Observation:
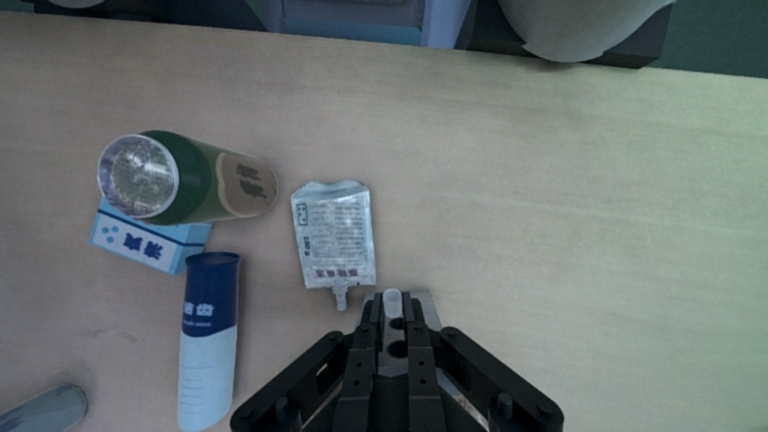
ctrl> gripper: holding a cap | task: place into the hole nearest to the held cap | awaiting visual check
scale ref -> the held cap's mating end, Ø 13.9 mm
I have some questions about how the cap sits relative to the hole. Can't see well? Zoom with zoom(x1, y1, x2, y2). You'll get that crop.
zoom(340, 260, 440, 360)
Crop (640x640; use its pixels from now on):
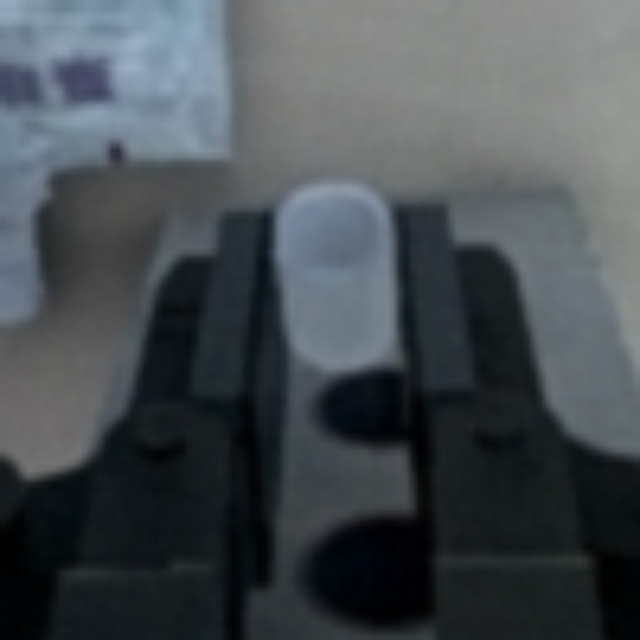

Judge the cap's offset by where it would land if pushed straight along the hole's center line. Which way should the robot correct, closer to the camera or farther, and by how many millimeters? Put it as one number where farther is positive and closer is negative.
+6.4 mm

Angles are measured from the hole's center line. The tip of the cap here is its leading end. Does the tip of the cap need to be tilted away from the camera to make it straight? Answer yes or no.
no

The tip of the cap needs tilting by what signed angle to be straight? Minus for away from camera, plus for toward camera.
+24°
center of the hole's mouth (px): (388, 406)
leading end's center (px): (341, 330)
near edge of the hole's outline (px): (392, 445)
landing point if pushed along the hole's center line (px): (349, 436)
